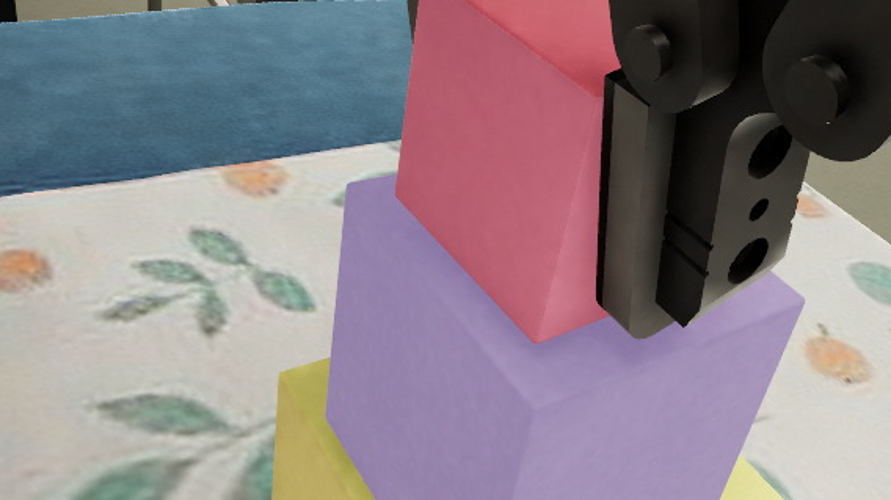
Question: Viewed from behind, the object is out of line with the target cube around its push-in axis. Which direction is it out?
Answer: Counterclockwise
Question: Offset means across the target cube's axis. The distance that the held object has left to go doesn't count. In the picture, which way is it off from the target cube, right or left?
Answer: left
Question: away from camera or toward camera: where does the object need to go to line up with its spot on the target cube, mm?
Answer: away from camera, 4 mm
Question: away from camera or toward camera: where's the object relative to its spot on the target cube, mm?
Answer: toward camera, 4 mm
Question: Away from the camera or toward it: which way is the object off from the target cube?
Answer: toward
